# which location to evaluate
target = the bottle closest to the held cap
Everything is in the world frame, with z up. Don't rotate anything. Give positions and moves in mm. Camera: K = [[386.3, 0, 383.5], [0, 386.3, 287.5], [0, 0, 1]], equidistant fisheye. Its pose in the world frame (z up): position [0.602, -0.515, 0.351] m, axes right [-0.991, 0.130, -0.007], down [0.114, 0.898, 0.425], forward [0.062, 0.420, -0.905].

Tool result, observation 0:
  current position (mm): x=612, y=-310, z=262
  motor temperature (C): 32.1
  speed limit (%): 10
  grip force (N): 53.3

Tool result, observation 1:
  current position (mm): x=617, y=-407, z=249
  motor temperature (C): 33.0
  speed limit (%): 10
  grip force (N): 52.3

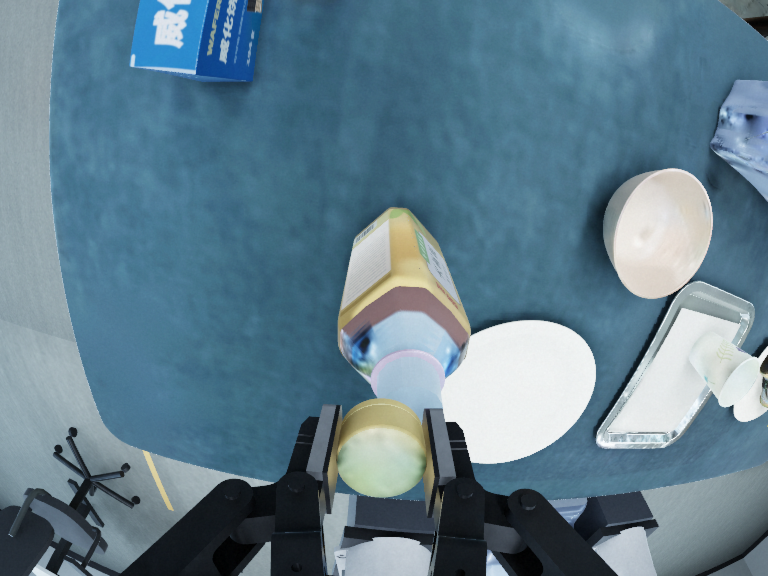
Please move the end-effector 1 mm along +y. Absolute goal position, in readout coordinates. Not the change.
x=617, y=-406, z=249

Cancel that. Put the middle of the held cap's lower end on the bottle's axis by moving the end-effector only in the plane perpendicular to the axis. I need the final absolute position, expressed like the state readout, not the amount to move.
x=605, y=-406, z=249

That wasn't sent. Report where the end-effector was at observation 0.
x=612, y=-310, z=262
